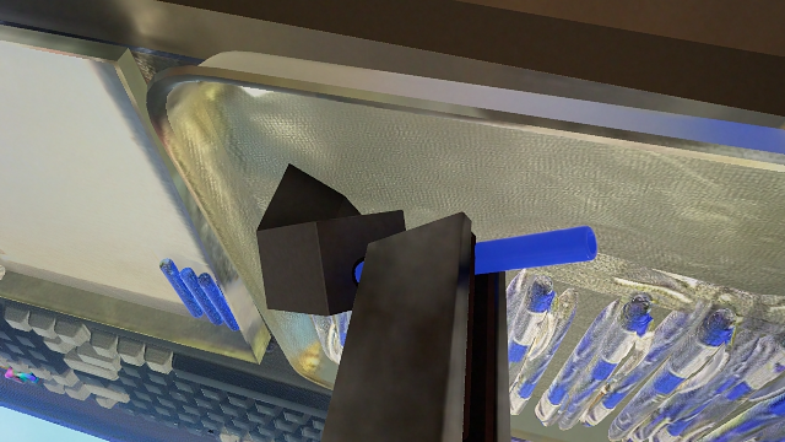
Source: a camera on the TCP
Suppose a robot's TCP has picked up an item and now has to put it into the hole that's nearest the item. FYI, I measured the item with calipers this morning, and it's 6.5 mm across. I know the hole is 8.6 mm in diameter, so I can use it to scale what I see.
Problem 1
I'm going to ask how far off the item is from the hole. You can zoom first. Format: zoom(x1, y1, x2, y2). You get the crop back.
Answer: zoom(300, 210, 430, 340)
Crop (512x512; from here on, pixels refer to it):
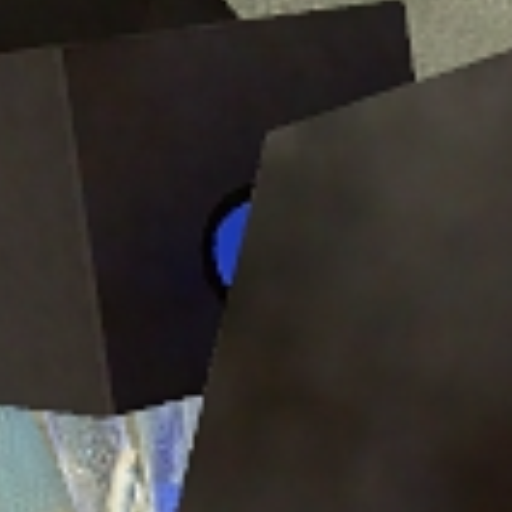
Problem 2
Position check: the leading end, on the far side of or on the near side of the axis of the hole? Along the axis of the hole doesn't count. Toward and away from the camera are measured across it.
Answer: Near side
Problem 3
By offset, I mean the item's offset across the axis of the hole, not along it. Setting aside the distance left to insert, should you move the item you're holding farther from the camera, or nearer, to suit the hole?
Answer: Farther
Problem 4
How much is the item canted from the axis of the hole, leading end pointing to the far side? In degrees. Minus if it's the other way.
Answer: -15
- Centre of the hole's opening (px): (258, 250)
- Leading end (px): (235, 253)
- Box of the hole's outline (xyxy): [201, 183, 314, 317]
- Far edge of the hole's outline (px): (314, 250)
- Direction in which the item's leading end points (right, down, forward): [-0.77, 0.16, 0.61]
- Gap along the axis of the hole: 0.35 cm
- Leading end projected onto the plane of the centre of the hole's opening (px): (205, 253)
